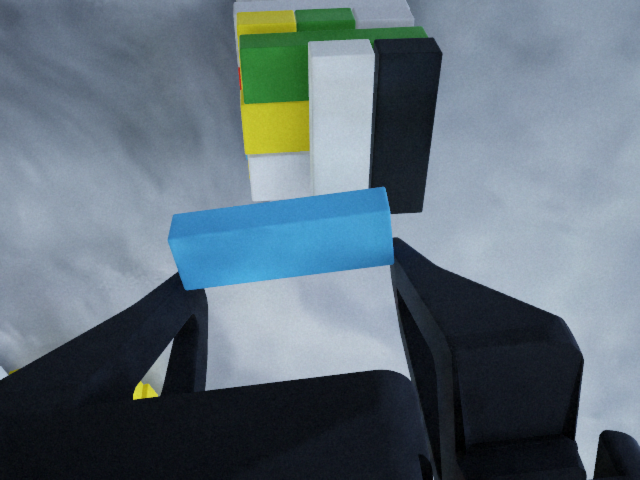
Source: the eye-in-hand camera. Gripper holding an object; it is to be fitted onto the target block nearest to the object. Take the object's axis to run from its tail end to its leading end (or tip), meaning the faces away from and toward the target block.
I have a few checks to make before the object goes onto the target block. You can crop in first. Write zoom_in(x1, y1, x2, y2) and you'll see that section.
zoom_in(110, 20, 430, 340)
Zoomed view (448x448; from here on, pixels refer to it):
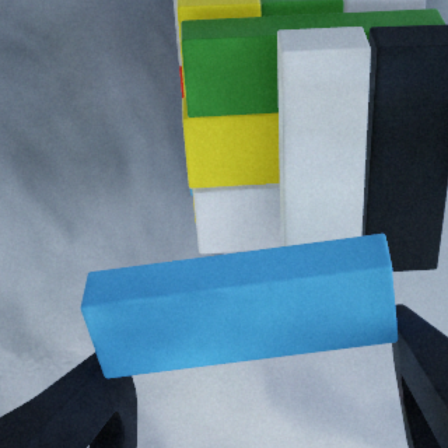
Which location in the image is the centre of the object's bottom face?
[242, 288]
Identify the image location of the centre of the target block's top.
[232, 153]
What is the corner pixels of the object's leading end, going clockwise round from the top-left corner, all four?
[87, 270], [385, 231], [391, 306], [111, 342]
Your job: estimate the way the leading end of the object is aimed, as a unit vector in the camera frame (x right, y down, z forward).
[-0.04, -0.62, 0.78]
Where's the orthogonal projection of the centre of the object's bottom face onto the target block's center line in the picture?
[243, 268]
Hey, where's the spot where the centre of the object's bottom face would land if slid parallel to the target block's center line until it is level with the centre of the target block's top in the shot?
[232, 172]
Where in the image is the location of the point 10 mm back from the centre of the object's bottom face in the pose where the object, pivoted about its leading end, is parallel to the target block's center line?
[246, 325]
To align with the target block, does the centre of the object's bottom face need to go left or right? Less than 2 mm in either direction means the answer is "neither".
neither
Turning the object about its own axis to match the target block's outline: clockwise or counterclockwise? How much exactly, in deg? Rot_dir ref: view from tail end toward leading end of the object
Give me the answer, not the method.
Clockwise, 6°
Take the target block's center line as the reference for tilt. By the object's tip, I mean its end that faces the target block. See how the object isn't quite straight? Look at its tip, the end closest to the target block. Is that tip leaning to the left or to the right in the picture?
Right
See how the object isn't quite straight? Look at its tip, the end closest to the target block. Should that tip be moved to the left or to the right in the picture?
Left
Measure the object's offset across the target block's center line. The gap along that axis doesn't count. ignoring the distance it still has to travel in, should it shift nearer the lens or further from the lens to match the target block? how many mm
nearer the lens, 4 mm
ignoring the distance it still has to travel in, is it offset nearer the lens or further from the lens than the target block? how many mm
further from the lens, 4 mm
